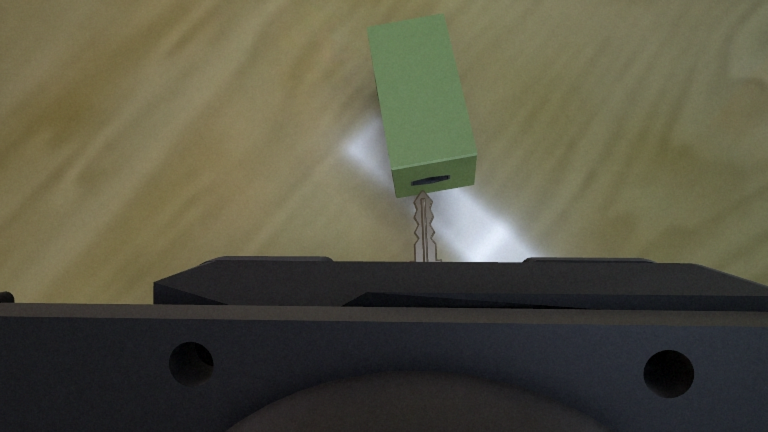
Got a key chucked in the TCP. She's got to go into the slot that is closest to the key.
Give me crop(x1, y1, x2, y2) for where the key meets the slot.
crop(370, 140, 490, 260)
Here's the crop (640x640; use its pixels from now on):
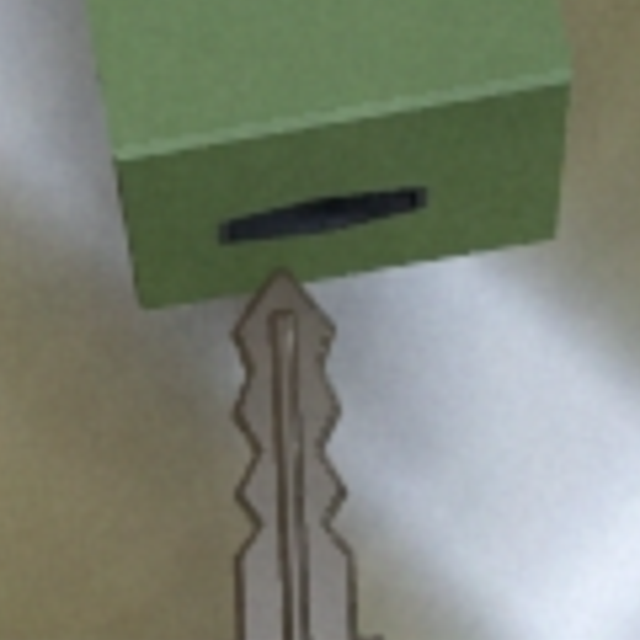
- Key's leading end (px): (280, 272)
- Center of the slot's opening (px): (322, 215)
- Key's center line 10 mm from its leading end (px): (289, 474)
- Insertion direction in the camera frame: [-0.15, -0.90, 0.41]
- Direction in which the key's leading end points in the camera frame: [-0.03, -0.96, 0.28]
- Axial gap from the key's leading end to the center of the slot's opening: 2.6 mm
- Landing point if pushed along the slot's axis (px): (271, 224)
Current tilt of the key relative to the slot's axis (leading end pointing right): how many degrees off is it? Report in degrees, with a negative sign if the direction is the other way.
8
